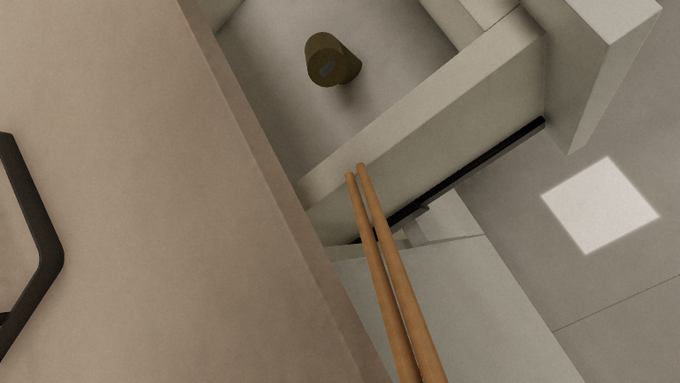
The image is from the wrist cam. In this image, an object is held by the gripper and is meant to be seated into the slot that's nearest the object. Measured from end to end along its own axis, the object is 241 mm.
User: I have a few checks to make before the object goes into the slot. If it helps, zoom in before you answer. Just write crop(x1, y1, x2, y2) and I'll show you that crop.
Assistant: crop(230, 40, 430, 240)
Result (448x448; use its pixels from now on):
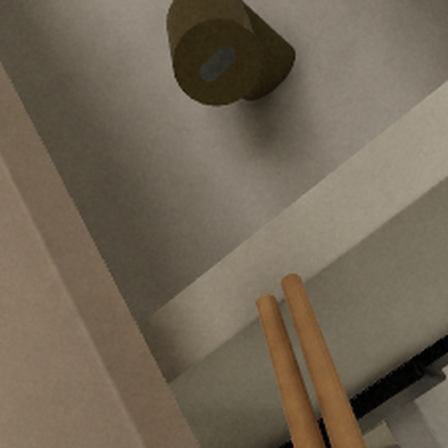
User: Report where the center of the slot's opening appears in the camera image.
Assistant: (217, 63)
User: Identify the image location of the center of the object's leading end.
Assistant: (277, 290)
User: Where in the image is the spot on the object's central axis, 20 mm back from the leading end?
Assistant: (296, 345)
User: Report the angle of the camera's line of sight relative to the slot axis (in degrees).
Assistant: 21
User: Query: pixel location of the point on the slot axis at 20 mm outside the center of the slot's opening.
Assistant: (223, 85)
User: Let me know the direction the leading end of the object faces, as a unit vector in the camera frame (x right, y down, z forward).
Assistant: [-0.15, -0.61, 0.78]
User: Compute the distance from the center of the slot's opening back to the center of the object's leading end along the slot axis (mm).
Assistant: 134
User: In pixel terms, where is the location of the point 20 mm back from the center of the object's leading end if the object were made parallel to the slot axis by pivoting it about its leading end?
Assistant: (293, 346)
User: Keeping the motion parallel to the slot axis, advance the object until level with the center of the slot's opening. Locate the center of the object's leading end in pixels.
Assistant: (218, 69)
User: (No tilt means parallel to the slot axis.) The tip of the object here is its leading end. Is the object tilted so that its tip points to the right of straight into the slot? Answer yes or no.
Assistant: no
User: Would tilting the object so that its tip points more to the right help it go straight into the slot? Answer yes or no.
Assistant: yes
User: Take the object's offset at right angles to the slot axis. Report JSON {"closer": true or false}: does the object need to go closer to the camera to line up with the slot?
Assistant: {"closer": true}
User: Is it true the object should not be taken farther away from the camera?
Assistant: Yes
